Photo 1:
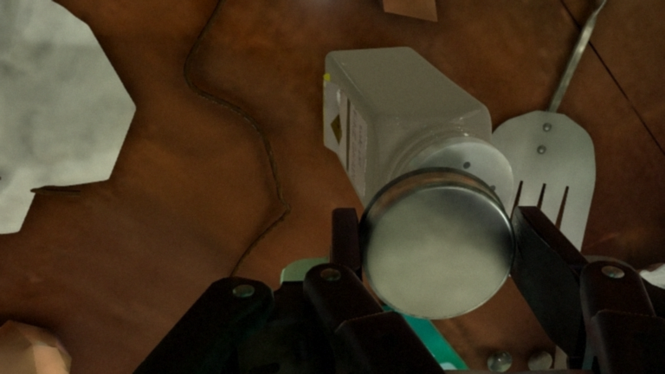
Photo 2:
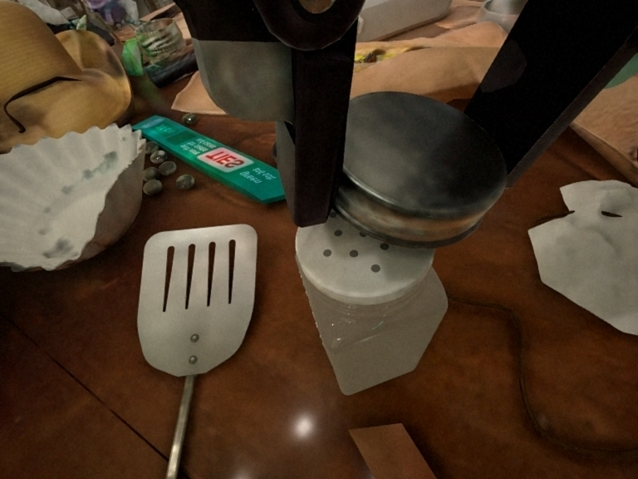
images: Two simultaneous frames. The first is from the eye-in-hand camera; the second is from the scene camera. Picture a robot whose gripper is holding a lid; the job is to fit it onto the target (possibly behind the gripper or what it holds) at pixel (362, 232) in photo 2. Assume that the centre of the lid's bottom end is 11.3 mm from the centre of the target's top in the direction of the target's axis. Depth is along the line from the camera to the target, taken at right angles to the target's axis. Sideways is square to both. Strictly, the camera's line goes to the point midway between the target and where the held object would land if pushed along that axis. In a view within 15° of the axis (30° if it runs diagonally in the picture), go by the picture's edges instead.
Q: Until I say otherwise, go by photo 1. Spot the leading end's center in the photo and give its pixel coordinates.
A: [432, 237]

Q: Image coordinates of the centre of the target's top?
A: [457, 200]

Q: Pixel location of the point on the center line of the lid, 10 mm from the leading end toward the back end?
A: [438, 253]

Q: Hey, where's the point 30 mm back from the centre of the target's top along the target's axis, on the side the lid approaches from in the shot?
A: [504, 255]

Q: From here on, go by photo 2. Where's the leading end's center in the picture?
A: [399, 177]

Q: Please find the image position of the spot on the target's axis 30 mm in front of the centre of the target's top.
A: [359, 138]

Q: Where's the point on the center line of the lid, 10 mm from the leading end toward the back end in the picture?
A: [414, 145]

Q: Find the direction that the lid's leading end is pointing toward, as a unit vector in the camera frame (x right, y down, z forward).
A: [-0.11, 0.55, 0.83]

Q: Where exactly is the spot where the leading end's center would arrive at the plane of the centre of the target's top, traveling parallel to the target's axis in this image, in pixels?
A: [396, 206]

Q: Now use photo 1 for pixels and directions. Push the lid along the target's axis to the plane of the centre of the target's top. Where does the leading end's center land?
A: [418, 217]

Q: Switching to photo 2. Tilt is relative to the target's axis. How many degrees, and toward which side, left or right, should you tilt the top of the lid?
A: 15 degrees, left

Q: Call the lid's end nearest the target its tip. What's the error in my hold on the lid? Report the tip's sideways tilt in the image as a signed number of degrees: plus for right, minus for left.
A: -15°

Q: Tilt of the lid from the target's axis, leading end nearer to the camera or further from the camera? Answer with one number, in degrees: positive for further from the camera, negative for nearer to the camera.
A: 1

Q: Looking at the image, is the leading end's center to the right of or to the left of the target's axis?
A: right

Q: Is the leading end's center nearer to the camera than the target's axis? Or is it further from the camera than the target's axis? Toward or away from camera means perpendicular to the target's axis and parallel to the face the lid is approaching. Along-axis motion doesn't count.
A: further

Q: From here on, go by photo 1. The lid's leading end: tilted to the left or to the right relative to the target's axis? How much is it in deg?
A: 6° right

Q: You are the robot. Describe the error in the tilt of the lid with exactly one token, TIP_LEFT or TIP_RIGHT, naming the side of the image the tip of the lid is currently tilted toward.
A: TIP_RIGHT
